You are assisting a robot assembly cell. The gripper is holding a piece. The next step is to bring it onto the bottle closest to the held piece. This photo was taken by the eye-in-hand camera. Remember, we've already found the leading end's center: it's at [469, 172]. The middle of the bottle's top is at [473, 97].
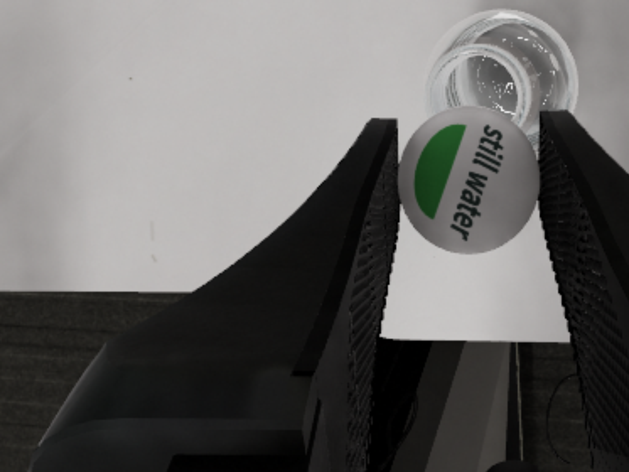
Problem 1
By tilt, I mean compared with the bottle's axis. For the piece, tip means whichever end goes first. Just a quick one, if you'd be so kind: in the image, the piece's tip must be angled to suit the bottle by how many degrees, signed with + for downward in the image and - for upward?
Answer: -5°

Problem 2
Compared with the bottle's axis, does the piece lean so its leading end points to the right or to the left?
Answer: left

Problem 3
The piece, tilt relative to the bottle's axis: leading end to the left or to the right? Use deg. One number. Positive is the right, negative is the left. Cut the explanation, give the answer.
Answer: -8

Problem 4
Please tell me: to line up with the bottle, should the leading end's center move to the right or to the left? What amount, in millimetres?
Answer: 0 mm

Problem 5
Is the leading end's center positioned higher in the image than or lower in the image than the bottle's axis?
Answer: lower

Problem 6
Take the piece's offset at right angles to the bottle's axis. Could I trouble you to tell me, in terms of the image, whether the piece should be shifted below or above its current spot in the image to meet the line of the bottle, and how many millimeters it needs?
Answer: Above, 17 mm
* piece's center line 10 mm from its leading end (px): [468, 177]
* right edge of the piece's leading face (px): [535, 173]
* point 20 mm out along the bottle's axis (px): [460, 104]

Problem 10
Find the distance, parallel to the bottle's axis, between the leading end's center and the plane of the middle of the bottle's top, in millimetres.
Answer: Unclear when looking along the axis: probably 0 to 14 mm. A side view would settle it.
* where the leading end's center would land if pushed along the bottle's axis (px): [473, 167]
